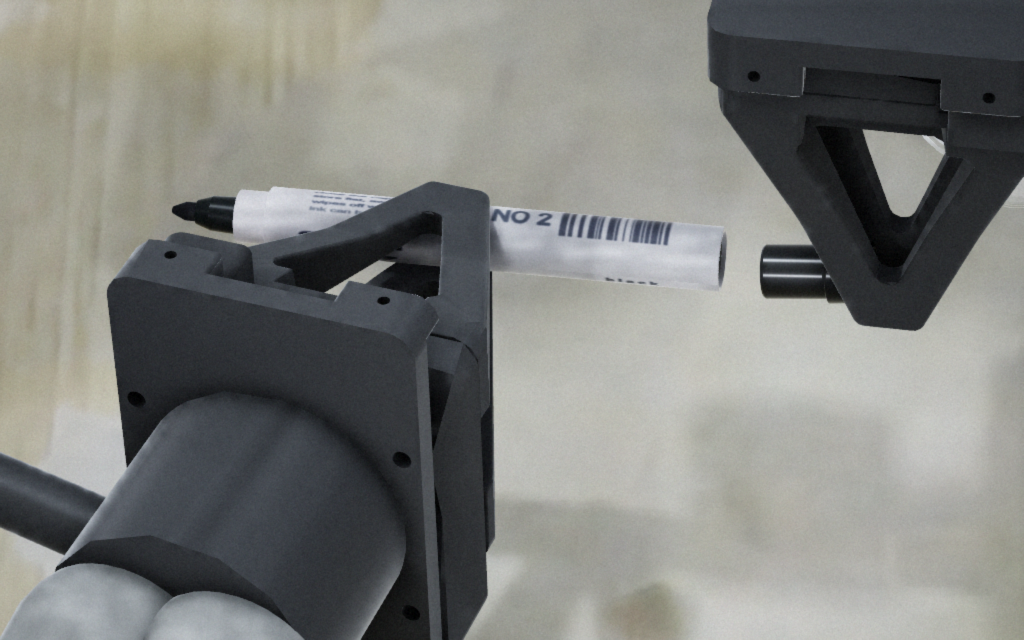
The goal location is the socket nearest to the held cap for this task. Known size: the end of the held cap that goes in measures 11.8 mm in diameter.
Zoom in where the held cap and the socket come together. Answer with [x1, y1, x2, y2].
[700, 180, 850, 330]
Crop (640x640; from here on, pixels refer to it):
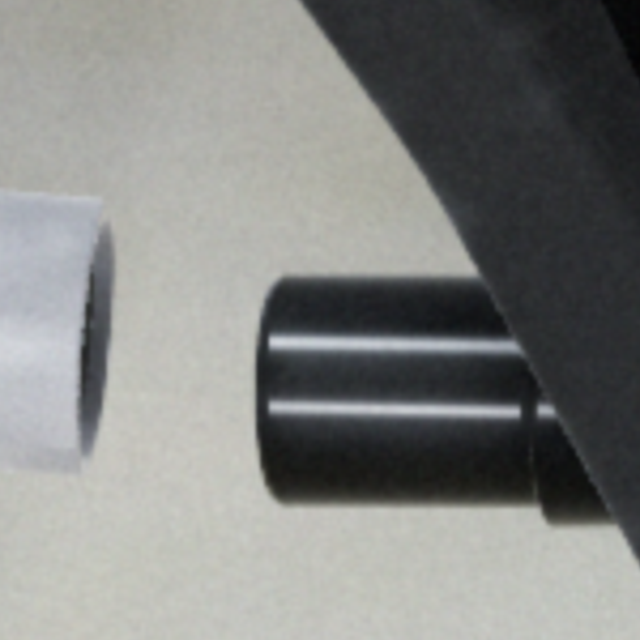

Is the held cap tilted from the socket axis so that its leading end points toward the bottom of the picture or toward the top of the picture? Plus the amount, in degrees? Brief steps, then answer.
Leading end at (273, 390)
10 mm back along its center line: (469, 391)
If it were straight, that would be at (470, 408)
The difference has a component of 17.5 px toward the top of the picture
At about 19.86 px/mm, that's 17.5 / 19.86 = 0.9 mm
Its tail end leans asin(0.9 / 10) = 5° that way, so its leading end points toward the bottom of the picture
Final answer: 5° down

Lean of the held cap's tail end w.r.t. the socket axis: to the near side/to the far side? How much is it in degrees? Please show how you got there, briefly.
If it were straight, the held cap would be seen about 84° from end-on
It's seen about 80° from end-on
Its tail end leans 84 - 80 = 4° to the near side, so its leading end points to the far side
Final answer: 4° to the near side

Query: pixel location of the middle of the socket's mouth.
(96, 339)

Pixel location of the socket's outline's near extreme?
(82, 337)

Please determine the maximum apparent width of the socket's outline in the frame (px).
239

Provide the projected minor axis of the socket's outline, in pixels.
28

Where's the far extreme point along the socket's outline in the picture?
(110, 340)

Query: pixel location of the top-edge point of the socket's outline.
(107, 218)

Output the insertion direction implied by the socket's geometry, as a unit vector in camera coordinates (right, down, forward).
[-0.98, -0.09, 0.17]

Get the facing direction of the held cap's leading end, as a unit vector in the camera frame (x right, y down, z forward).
[-0.97, 0.00, 0.24]

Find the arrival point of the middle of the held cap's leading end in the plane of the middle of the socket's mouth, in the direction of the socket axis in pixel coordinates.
(101, 375)

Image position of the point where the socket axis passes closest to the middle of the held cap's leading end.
(268, 354)
